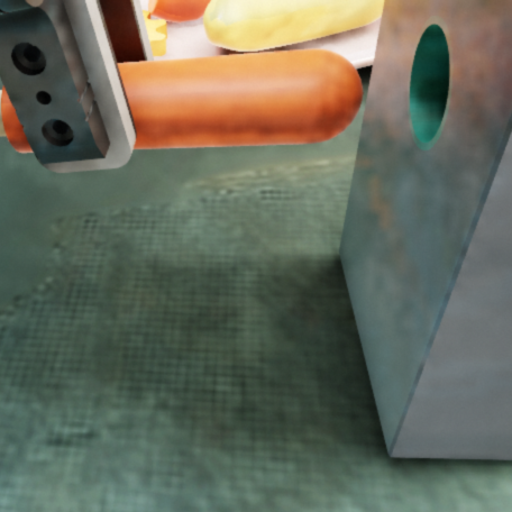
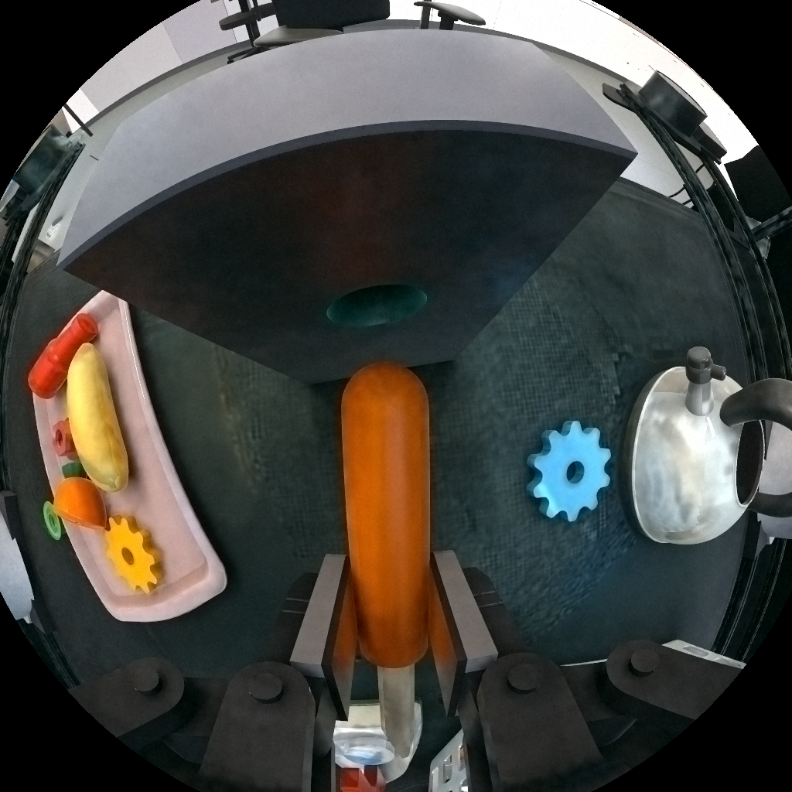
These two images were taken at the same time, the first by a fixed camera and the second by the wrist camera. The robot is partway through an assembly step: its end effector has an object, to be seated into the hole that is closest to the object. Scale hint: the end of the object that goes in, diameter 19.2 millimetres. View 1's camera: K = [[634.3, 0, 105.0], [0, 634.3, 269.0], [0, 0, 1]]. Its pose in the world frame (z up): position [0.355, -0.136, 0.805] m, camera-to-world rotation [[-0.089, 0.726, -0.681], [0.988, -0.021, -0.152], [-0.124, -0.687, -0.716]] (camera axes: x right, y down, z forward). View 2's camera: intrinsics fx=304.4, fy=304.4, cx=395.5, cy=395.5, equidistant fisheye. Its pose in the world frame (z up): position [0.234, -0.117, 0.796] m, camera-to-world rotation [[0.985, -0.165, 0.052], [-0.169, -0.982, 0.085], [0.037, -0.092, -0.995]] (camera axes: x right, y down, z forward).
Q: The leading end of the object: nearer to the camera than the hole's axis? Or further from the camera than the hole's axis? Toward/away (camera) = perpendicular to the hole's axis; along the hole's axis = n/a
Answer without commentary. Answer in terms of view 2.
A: Further
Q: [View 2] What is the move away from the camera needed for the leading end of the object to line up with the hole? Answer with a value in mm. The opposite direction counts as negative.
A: -1.6
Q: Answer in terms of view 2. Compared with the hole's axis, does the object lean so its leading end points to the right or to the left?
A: Right
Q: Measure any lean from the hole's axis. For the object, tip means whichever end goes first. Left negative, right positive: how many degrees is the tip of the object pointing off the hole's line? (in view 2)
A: 8°
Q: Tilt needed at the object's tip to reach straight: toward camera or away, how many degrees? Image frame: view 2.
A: Away, 4°
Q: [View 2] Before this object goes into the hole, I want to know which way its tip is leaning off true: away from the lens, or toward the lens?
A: Toward the lens
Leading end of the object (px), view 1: (363, 94)
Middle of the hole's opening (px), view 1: (427, 84)
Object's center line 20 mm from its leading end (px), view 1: (261, 99)
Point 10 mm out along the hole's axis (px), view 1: (374, 88)
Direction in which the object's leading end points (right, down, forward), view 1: [0.95, 0.03, -0.30]
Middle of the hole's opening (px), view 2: (377, 308)
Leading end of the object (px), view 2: (383, 361)
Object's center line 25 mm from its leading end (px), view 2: (386, 475)
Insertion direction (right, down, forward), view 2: [-0.17, -0.98, 0.08]
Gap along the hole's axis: 11.9 mm
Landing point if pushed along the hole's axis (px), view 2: (375, 310)
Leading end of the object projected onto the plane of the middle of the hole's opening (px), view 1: (425, 90)
